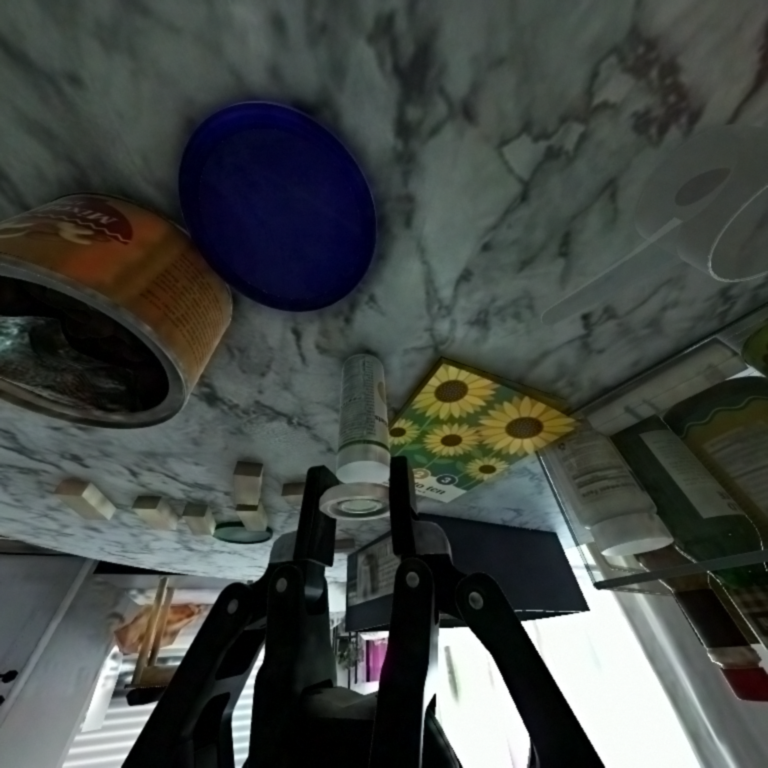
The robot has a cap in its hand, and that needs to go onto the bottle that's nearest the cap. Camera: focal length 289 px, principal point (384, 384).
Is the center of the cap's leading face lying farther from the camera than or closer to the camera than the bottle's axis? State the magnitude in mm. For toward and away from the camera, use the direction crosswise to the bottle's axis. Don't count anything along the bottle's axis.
18 mm closer
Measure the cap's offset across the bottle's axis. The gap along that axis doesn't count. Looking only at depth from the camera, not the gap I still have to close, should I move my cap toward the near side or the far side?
Toward the far side.
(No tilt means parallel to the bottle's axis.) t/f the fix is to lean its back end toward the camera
true
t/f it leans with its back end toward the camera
false
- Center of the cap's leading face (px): (359, 495)
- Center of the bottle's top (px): (363, 474)
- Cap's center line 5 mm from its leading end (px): (359, 507)
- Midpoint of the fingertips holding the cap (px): (361, 467)
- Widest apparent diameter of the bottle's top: 56 px
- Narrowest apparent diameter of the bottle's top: 26 px
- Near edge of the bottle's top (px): (363, 460)
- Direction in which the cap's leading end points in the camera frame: [-0.04, -0.77, 0.64]
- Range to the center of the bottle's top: 15.9 cm
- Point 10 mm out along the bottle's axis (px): (363, 493)
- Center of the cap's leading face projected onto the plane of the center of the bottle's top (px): (360, 457)
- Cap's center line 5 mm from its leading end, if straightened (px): (359, 507)
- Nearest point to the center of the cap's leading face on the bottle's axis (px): (363, 510)
